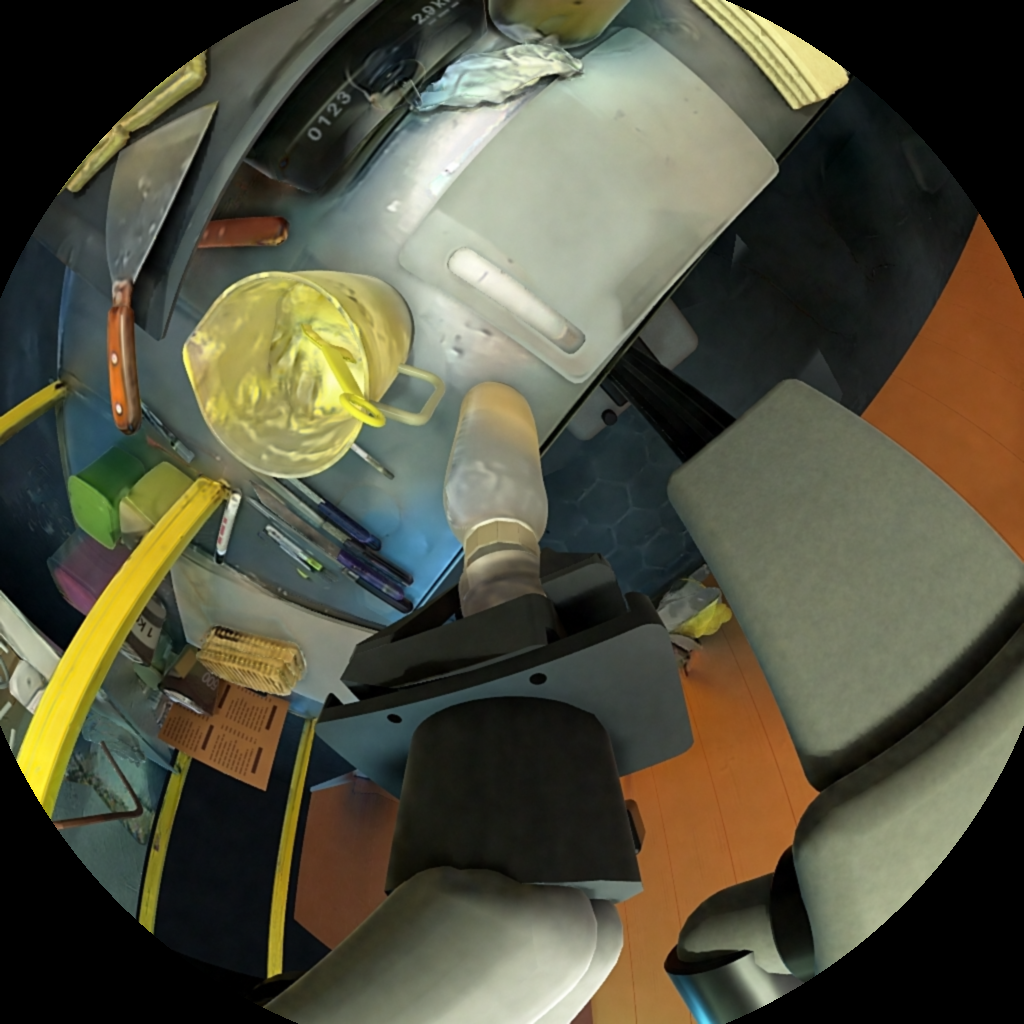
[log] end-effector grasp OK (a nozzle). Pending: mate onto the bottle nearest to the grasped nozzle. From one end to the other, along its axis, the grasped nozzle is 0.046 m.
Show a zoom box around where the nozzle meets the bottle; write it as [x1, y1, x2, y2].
[440, 480, 600, 640]
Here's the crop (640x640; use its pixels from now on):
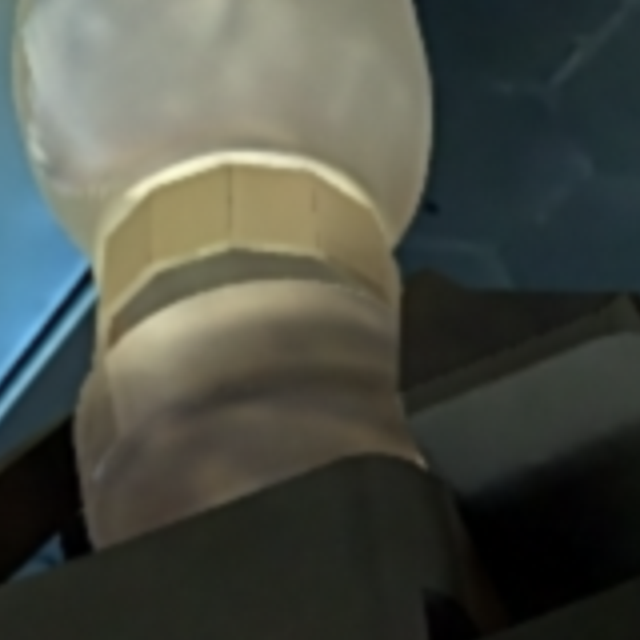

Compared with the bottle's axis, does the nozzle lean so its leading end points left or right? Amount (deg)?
left, 5°

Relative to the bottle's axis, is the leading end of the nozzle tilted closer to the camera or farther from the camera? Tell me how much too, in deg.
closer, 1°

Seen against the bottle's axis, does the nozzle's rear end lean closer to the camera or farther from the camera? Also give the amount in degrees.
farther, 1°
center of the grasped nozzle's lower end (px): [255, 407]
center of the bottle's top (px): [250, 360]
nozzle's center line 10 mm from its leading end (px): [265, 470]
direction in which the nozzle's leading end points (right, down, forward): [-0.13, -0.60, 0.79]
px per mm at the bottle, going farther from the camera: 5.7
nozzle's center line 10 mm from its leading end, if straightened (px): [257, 470]
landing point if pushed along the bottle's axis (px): [253, 360]
